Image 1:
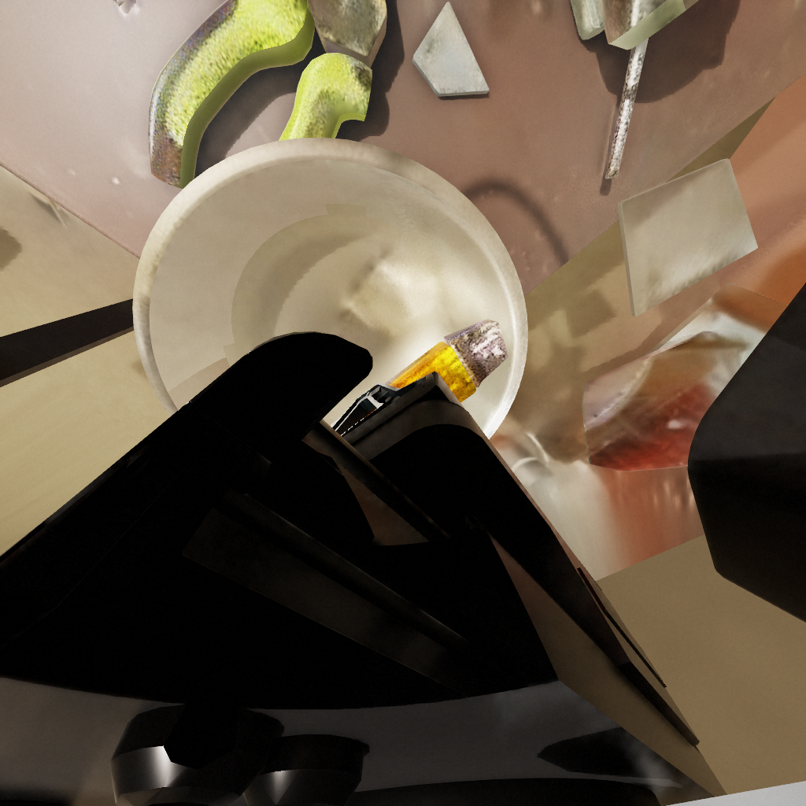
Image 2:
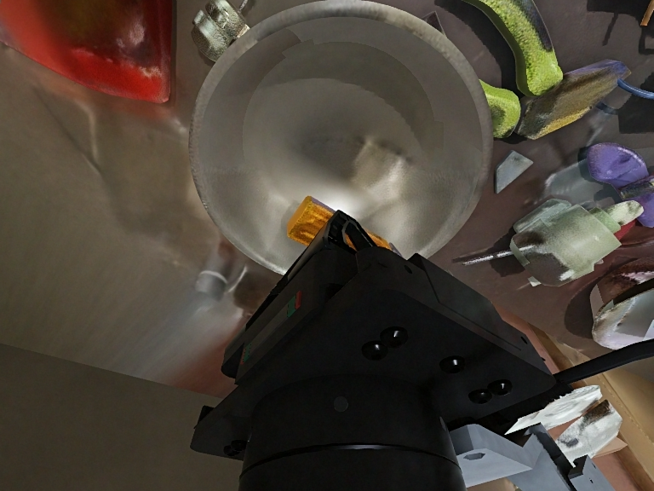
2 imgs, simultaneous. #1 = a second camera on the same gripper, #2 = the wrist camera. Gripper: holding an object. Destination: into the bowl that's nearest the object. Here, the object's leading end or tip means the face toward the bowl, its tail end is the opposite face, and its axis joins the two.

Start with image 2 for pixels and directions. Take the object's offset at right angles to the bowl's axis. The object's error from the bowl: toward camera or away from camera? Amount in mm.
Away from camera, 28.9 mm.
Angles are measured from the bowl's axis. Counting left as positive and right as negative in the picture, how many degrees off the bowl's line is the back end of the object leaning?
-9.7°
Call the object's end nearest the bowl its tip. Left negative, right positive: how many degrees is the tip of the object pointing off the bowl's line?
-9.7°
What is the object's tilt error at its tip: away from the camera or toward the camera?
The tip is off by 1.6° away from the camera.
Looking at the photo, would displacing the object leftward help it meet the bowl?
Yes
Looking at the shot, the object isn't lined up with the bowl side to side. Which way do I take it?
Left
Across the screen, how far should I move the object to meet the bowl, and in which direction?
7.5 mm to the left
